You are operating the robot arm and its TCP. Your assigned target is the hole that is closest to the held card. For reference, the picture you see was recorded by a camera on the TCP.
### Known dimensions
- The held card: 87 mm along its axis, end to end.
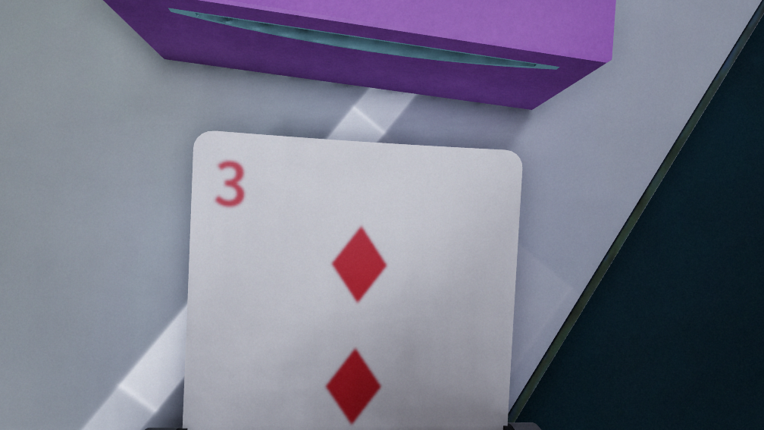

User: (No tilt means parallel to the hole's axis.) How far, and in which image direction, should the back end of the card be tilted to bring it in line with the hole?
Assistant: 3° to the left
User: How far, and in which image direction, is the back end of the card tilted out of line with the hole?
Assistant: 3° to the right
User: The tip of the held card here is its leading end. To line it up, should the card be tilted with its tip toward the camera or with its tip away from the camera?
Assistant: Tilt it 4° with its tip away from the camera.
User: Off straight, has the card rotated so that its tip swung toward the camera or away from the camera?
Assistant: Toward the camera
